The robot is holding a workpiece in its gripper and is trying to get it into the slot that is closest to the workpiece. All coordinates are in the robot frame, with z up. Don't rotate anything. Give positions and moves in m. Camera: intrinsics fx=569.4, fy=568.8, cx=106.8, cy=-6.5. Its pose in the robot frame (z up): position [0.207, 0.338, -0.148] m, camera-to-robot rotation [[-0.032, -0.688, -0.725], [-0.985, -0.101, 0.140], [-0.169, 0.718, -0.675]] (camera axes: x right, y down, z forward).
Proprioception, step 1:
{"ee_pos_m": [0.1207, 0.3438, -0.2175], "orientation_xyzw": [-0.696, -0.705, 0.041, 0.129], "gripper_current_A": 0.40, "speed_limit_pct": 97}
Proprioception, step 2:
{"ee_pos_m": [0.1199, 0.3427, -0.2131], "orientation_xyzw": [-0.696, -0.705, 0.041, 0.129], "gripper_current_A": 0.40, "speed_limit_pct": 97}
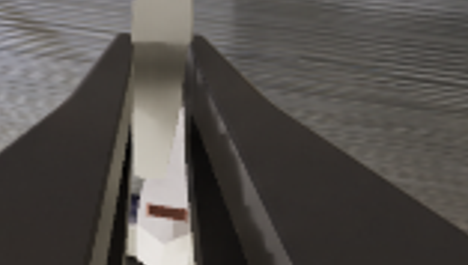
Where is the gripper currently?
[0.1199, 0.3427, -0.2131]
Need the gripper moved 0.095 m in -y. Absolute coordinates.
[0.1199, 0.2477, -0.2131]
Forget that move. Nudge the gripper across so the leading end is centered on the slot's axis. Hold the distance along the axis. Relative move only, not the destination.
[0.0000, -0.0050, 0.0026]
